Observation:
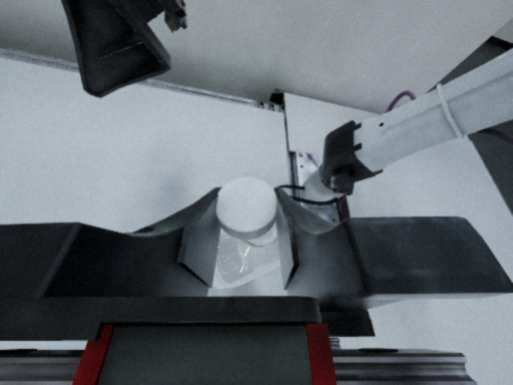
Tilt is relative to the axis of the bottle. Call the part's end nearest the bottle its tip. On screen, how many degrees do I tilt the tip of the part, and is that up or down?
5.5°, up
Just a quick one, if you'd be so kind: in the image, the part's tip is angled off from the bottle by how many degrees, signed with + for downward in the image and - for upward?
+5.5°
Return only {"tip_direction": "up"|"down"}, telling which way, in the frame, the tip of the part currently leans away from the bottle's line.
{"tip_direction": "down"}
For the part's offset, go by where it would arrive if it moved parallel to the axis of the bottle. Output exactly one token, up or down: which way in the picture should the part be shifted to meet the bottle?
up
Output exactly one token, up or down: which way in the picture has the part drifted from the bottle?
down
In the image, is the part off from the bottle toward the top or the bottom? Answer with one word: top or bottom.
bottom
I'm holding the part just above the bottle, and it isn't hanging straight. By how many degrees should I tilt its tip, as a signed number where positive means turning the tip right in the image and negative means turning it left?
-15.4°
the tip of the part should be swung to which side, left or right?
left
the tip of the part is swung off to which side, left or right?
right
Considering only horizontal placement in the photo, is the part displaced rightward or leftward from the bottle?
It's displaced leftward.
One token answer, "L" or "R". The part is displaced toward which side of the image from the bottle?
L
